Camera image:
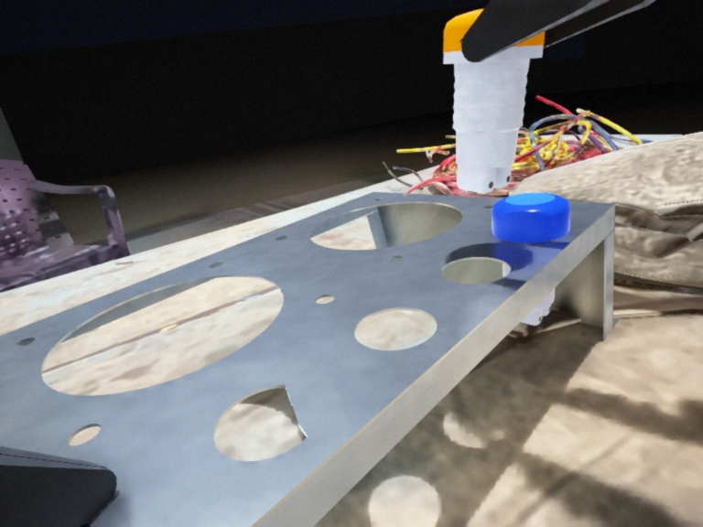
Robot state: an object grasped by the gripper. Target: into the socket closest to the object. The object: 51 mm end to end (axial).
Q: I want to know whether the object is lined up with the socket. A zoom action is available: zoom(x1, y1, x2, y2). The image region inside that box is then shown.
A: zoom(200, 60, 600, 460)
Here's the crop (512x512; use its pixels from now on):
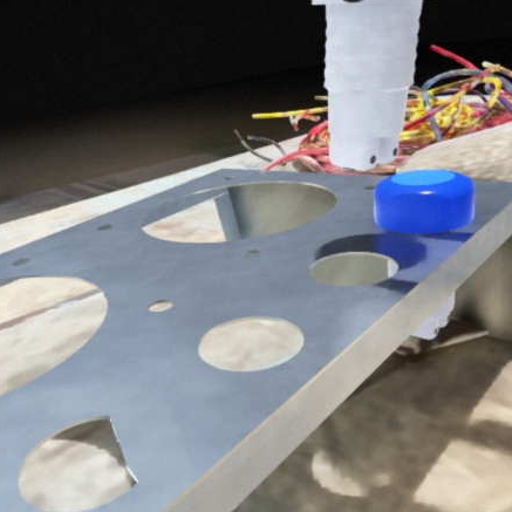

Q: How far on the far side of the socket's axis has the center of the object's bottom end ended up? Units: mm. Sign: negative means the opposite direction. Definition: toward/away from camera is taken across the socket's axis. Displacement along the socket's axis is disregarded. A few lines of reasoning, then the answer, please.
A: Leading end at (362, 164), socket at (352, 268)
Gap along the axis ≈ 23.0 mm
Pushed straight in, it lands at (366, 249)
Its miss has a component of 18.3 px to the far side
Scale that way ≈ 1.48 px/mm
Offset = 18.3 / 1.48 = 12.4 mm
Final answer: 12.4

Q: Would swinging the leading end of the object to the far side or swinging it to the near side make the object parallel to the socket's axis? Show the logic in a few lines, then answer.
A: If it were straight, the object would be seen about 77° from end-on
It's seen about 75° from end-on
Its top leans 77 - 75 = 2° to the near side, so its leading end points to the far side
Final answer: Near side
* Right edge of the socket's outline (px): (398, 266)
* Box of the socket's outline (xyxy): [308, 251, 398, 286]
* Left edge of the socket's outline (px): (308, 269)
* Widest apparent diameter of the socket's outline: 90 px
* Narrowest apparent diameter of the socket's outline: 34 px
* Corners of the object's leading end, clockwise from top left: (327, 166), (360, 155), (398, 162), (365, 174)
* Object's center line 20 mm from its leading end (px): (367, 82)
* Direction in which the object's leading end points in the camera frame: [0.06, 0.91, 0.41]
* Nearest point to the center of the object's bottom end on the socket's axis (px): (347, 178)
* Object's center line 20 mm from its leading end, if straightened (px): (358, 82)
